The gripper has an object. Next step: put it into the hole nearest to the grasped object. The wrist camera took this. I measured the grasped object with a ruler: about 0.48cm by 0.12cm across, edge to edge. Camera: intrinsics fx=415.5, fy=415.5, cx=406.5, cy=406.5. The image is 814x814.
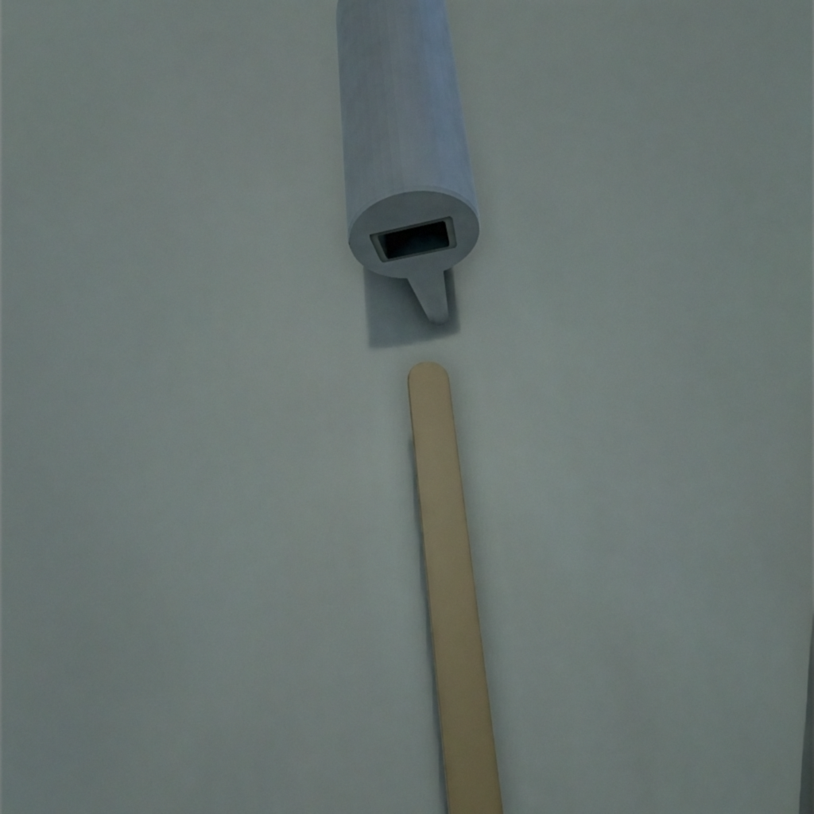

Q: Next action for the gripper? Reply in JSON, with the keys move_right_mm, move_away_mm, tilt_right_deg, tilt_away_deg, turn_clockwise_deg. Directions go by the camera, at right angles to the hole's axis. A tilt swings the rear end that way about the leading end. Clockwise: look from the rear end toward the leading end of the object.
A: {"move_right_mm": 0.1, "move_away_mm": 0.1, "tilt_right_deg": 0, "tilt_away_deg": 0, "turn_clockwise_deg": -16}
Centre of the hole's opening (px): x=414, y=241
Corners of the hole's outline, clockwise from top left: x=376, y=235, x=445, y=220, x=450, y=246, x=387, y=259
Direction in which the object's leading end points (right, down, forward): [-0.09, -0.96, 0.27]
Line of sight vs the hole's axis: 53 degrees
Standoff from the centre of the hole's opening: 17 mm
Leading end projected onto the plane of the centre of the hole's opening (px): x=413, y=240
